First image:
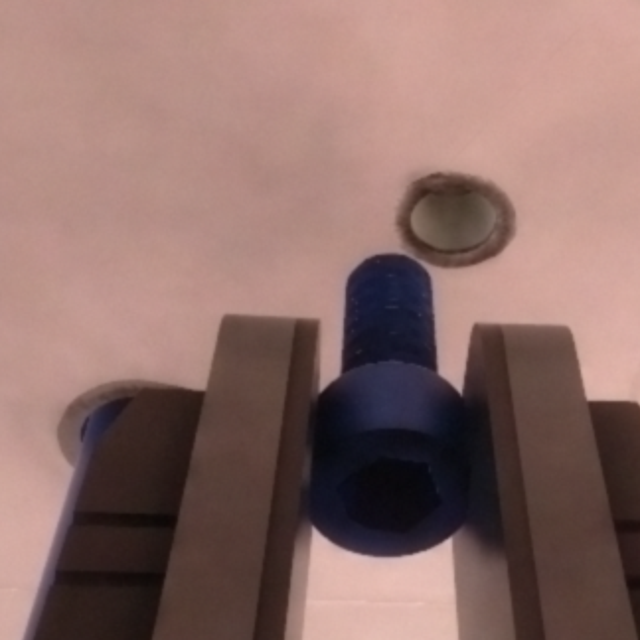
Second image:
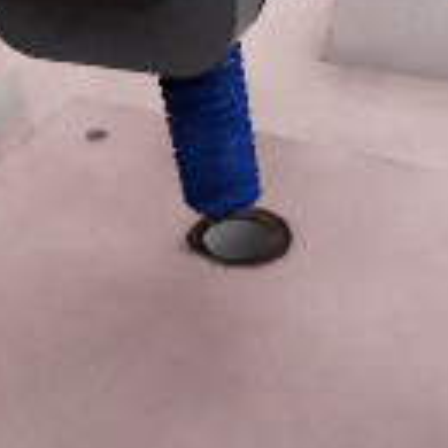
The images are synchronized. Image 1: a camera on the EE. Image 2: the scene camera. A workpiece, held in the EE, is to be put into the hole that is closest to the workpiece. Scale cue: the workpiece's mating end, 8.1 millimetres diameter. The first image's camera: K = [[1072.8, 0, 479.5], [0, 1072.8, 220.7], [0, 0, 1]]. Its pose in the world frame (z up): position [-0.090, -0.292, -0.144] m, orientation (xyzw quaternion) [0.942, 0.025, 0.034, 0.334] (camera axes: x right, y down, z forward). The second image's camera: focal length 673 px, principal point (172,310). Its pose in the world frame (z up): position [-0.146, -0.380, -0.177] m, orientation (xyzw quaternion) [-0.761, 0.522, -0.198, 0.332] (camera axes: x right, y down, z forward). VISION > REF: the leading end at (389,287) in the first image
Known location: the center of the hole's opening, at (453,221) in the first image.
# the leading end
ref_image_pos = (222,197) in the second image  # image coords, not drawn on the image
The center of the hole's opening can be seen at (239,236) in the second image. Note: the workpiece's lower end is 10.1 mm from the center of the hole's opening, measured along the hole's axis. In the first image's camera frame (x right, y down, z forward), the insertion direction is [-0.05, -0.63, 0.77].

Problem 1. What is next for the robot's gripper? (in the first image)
Swing the workpiece's tail end 10° further from the camera, pivoting on its leading end. Shift the workpiece 6.4 mm to the right. Then push it straight in.
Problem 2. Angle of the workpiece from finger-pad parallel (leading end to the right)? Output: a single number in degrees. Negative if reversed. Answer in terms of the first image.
0
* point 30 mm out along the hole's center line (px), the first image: (464,456)
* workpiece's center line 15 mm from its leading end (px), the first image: (389,385)
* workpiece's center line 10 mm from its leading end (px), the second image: (206,107)
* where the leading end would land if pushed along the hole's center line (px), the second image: (222,269)
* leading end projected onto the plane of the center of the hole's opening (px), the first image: (390,220)
